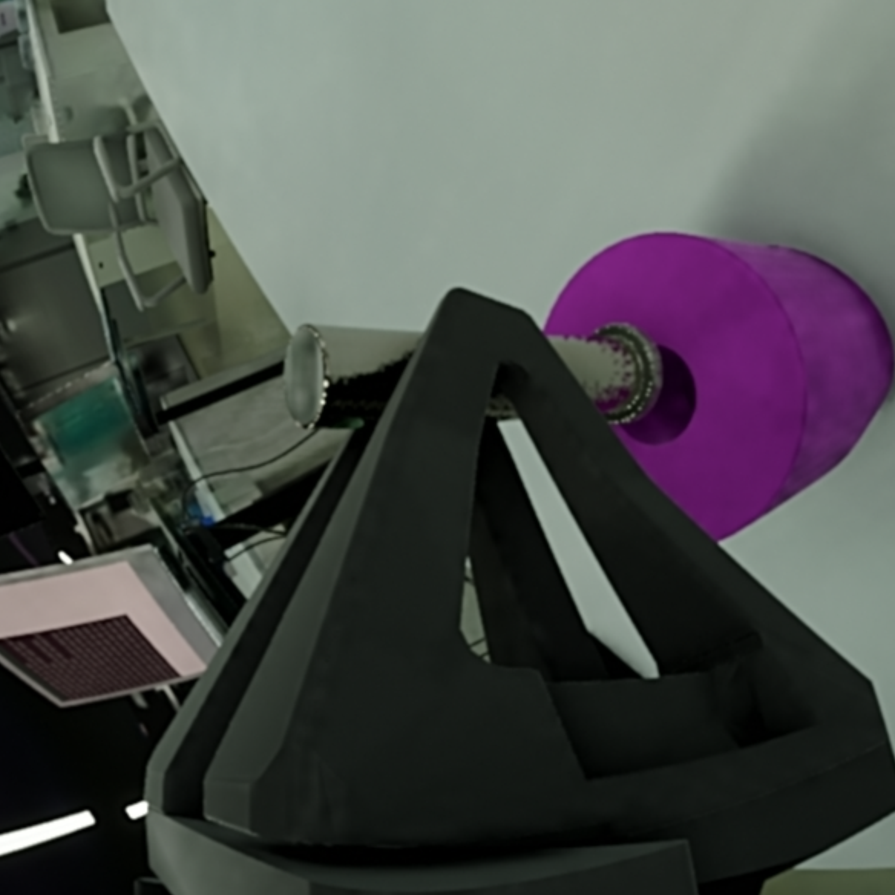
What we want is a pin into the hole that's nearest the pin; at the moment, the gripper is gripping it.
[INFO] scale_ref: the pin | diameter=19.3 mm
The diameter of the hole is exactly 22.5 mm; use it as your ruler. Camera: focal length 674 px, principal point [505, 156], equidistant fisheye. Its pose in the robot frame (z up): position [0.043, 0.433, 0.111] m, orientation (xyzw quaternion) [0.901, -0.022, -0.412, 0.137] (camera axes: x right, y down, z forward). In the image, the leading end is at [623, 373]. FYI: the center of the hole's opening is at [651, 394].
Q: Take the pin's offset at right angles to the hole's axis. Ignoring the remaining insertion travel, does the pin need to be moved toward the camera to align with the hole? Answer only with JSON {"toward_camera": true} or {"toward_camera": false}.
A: {"toward_camera": false}

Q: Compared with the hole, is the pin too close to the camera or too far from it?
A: Too close

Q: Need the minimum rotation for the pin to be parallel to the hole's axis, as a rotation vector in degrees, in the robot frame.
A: [1, 4, -2]

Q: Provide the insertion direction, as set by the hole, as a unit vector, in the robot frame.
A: [-0.02, -0.43, -0.90]

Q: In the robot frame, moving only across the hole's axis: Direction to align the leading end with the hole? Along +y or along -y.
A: -y

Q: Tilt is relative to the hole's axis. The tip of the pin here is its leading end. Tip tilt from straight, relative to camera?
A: 3° toward the camera.

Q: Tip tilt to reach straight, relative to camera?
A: 3° away from the camera.

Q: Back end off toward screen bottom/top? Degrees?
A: Toward screen top, 3°

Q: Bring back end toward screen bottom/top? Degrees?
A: Toward screen bottom, 3°

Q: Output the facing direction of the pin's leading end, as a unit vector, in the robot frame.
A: [0.05, -0.44, -0.89]

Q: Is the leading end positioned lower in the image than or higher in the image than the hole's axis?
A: Higher

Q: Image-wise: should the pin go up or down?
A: Down

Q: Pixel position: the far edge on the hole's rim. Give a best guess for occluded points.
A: [610, 400]

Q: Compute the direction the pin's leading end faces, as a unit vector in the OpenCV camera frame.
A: [0.76, 0.19, 0.62]

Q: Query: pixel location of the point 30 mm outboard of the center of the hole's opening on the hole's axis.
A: [559, 410]

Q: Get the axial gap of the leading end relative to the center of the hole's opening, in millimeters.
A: 17.6

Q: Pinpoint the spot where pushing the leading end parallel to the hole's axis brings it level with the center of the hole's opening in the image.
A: [672, 366]
